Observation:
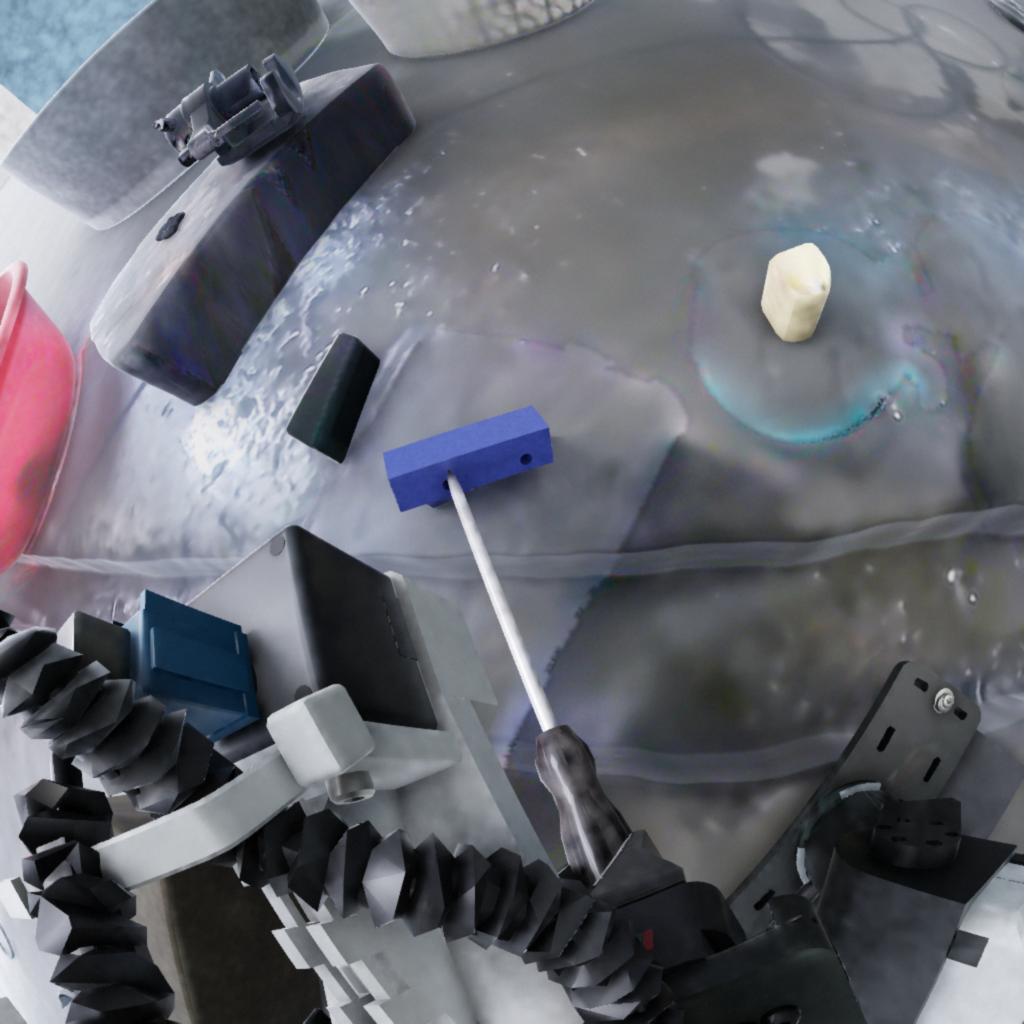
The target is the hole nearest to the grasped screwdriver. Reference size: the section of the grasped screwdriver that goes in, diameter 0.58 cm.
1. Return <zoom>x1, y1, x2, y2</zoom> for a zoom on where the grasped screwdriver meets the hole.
<zoom>390, 420, 490, 520</zoom>
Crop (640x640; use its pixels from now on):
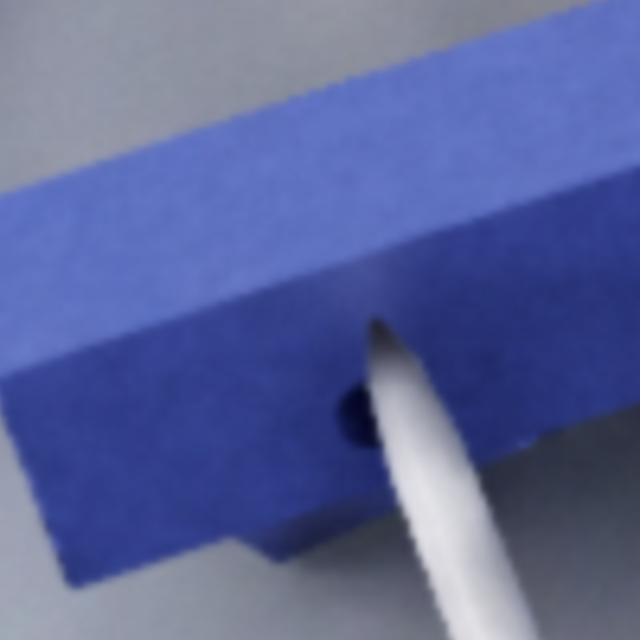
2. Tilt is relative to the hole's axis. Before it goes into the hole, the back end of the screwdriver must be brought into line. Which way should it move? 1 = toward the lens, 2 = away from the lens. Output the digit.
1
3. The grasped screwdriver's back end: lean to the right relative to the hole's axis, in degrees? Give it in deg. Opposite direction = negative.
0
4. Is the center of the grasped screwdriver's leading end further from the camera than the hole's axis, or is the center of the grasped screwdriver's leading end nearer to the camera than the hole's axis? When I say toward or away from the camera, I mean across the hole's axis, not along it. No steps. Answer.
Nearer
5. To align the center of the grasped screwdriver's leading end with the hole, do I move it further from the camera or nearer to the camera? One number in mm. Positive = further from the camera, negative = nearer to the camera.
9
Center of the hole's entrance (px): (376, 413)
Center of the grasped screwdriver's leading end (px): (375, 323)
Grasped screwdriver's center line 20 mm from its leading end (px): (441, 494)
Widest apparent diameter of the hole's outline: 84 px
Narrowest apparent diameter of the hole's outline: 68 px
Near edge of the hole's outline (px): (364, 380)
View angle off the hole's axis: 35°
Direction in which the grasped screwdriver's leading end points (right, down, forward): [-0.33, -0.69, 0.65]
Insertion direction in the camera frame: [-0.30, -0.58, 0.75]
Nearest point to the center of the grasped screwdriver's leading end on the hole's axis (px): (378, 418)
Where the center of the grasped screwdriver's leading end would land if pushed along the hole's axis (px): (373, 318)
